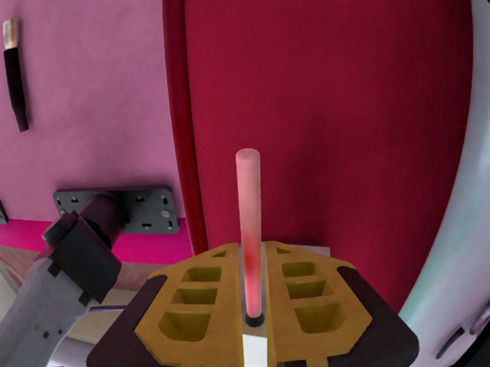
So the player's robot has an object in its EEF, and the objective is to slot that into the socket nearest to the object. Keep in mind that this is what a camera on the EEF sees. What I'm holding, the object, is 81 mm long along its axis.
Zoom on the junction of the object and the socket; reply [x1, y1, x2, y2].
[210, 260, 310, 360]
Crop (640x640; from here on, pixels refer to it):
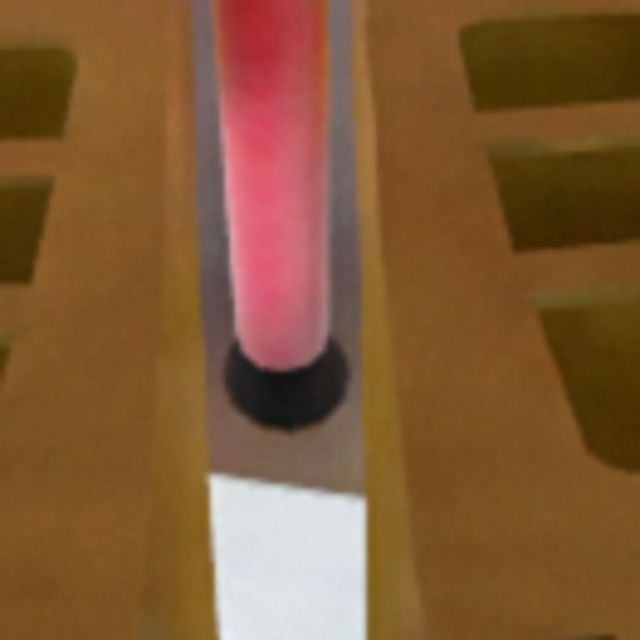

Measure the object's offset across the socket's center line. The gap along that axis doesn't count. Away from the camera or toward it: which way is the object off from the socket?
away

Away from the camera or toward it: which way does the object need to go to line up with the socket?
toward

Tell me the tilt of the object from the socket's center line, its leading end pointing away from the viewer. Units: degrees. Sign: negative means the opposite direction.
1

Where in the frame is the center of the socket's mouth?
(286, 375)

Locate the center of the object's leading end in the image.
(282, 333)

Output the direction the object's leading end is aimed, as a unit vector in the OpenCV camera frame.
[0.05, 0.88, 0.47]

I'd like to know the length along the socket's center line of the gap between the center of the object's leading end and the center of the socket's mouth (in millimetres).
2

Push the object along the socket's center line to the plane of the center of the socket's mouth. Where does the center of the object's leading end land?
(283, 350)
